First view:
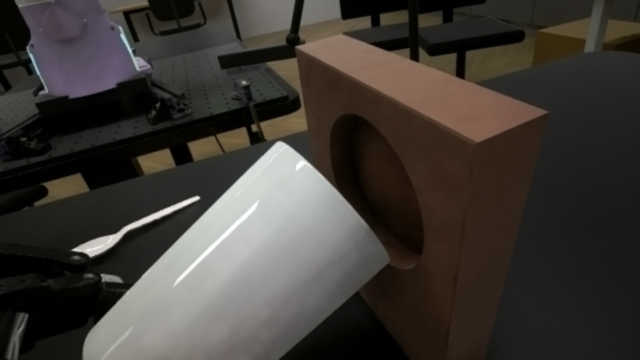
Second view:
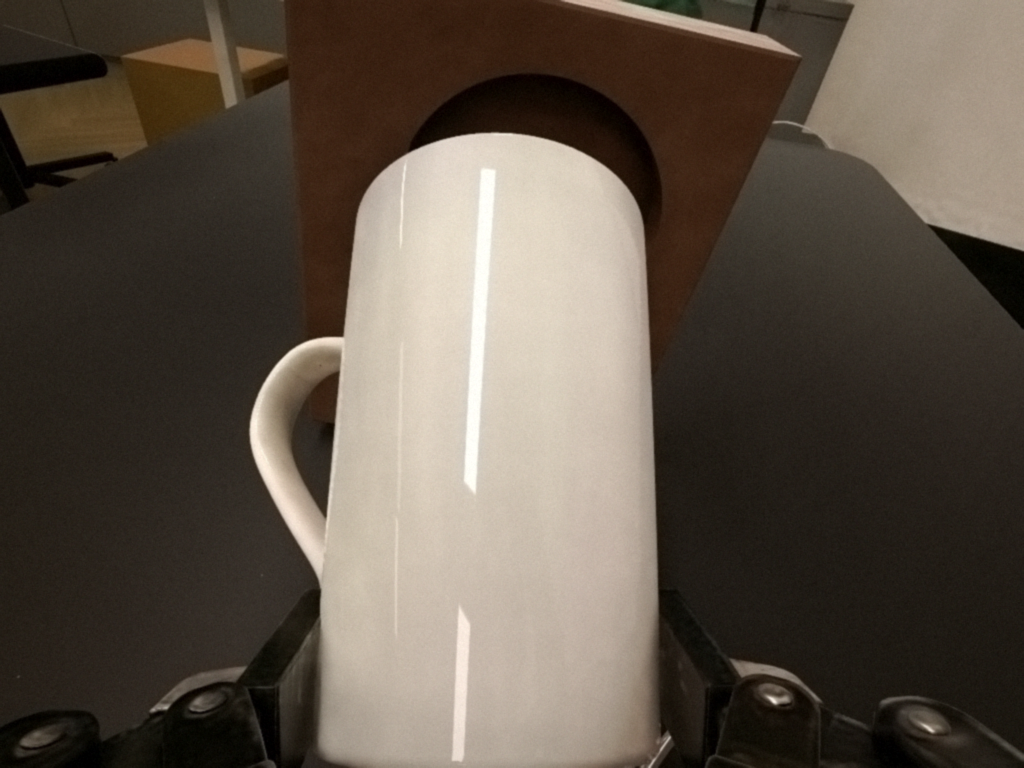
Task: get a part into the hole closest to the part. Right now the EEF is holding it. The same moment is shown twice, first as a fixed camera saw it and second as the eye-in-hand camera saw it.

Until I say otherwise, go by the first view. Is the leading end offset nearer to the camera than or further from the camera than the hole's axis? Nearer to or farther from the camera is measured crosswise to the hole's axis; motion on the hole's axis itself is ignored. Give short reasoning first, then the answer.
The first view: leading end at (332, 200), hole at (369, 192)
The second view: leading end at (500, 248), hole at (527, 220)
Let g be the gap along the axis, d the offset away from the first view's camera, and s the offset downward in the first view
s ≈ -3.8 mm
In the first view it looks 19.4 mm out along the axis: 0.91 g + 0.41 d = 19.4
In the second view it looks -8.2 mm across the axis (right is positive): -0.86 d + 0.51 s = -8.2
Solving: g = 18.0 mm, d = 7.3 mm
Answer: further

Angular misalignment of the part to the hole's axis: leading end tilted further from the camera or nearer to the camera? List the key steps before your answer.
If it were straight, the part would be seen about 71° from end-on
It's seen about 84° from end-on
Its rear end leans 84 - 71 = 13° further from the camera, so its leading end points nearer to the camera
Answer: nearer

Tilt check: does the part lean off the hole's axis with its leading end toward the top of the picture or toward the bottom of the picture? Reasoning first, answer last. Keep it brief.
Leading end at (332, 200)
50 mm back along its center line: (262, 267)
If it were straight, that would be at (243, 239)
The difference has a component of 33.8 px toward the bottom of the picture
At about 2.01 px/mm, that's 33.8 / 2.01 = 16.8 mm
Its rear end leans asin(16.8 / 50) = 20° that way, so its leading end points toward the top of the picture
Answer: up
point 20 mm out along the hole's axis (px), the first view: (336, 207)
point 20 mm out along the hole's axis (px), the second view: (527, 249)
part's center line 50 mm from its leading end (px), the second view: (496, 397)
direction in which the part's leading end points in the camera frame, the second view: [0.01, -0.90, 0.45]
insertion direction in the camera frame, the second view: [0.02, -0.65, 0.76]
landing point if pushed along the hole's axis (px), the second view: (502, 222)
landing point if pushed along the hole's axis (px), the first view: (361, 188)
